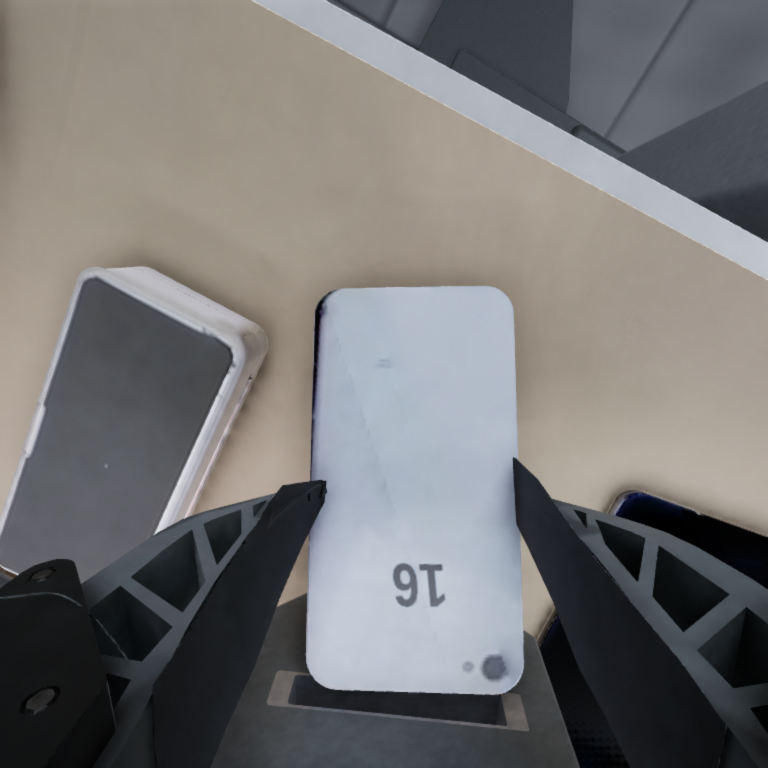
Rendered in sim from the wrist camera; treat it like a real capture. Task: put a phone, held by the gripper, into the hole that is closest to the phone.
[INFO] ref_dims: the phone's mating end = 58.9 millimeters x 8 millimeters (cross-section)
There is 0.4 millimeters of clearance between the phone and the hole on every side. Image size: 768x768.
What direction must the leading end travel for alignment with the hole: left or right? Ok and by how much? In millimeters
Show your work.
Leading end at (413, 685), hole at (396, 699)
Gap along the axis ≈ 5.7 mm
Pushed straight in, it lands at (411, 700)
Its miss has a component of 15.0 px right
Scale that way ≈ 3.61 px/mm
Offset = 15.0 / 3.61 = 4.2 mm
So: 4.2 mm left

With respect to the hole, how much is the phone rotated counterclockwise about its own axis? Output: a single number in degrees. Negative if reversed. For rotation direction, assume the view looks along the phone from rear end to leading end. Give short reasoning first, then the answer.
Across its leading end, its midline runs from (321, 682) to (506, 688)
Matched to the hole, that would run from (321, 682) to (506, 687)
So it's rolled about 0°
So: 0

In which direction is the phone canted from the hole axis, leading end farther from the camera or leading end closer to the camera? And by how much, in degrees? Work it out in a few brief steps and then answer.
If it were straight, the phone would be seen about 40° from end-on
It's seen about 62° from end-on
Its rear end leans 62 - 40 = 22° farther from the camera, so its leading end points closer to the camera
So: 22° closer

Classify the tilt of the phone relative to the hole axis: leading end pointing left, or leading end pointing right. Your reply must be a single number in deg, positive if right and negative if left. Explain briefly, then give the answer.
Leading end at (413, 685)
50 mm back along its center line: (412, 499)
If it were straight, that would be at (429, 526)
The difference has a component of 19.6 px left
At about 3.77 px/mm, that's 19.6 / 3.77 = 5.2 mm
Its rear end leans asin(5.2 / 50) = 6° that way, so its leading end points right
So: 6

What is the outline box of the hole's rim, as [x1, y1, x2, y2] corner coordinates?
[287, 674, 507, 726]

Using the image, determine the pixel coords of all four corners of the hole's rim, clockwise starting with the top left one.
(295, 674), (500, 694), (507, 726), (287, 703)

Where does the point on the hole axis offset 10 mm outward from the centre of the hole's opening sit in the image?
(399, 671)

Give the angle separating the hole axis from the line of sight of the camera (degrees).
39

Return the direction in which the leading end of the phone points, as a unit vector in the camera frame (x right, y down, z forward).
[0.00, 0.99, -0.11]

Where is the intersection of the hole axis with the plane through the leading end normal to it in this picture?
(398, 683)
